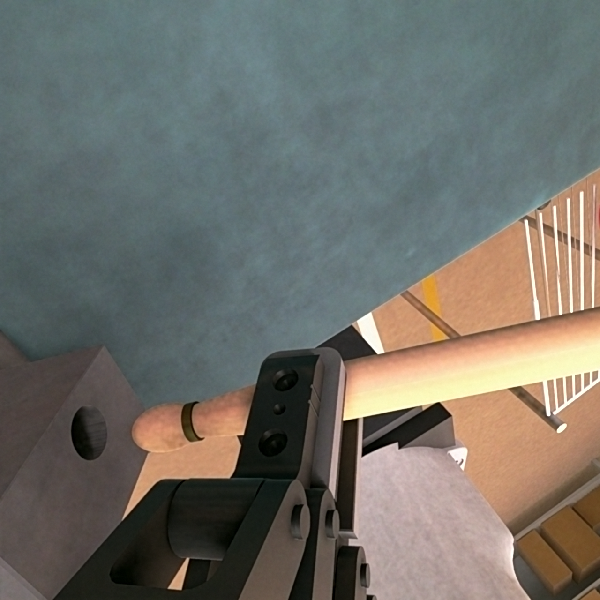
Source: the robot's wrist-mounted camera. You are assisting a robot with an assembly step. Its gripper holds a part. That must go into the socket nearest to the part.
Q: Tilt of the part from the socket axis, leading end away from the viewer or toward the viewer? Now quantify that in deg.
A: 1° toward

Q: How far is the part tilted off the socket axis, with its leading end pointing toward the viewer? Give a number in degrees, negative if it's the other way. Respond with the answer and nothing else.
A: 1
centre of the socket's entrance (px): (90, 432)
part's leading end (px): (134, 433)
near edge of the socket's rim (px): (71, 435)
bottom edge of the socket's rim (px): (93, 460)
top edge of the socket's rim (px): (87, 404)
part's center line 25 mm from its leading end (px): (212, 417)
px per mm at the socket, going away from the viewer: 2.2
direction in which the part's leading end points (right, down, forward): [-0.96, 0.23, 0.17]
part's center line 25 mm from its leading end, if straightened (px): (212, 417)
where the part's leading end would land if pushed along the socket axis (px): (90, 443)
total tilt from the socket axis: 1°
